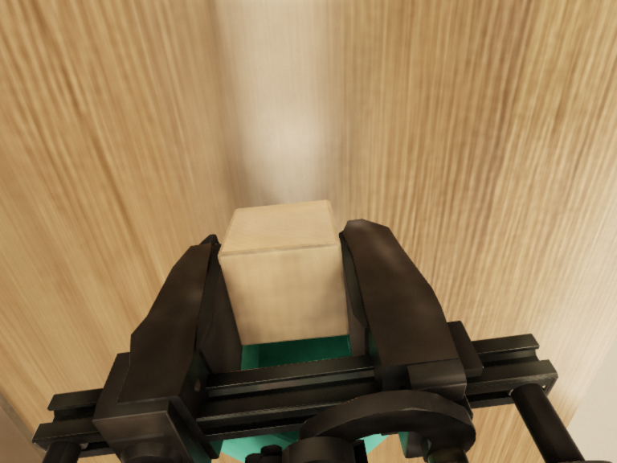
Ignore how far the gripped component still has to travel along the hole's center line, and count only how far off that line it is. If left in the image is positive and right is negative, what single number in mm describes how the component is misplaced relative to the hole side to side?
-2.0 mm
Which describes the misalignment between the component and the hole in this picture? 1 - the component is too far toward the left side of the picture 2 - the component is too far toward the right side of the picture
2
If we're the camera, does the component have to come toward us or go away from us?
toward us
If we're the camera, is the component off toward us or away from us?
away from us
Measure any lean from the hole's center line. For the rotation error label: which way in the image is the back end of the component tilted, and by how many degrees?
Right, 6°
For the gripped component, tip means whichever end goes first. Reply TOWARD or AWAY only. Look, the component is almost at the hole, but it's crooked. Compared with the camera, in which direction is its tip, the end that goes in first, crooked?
TOWARD
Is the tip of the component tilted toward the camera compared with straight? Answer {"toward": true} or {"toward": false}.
{"toward": true}
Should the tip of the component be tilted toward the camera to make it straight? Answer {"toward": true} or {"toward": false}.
{"toward": false}
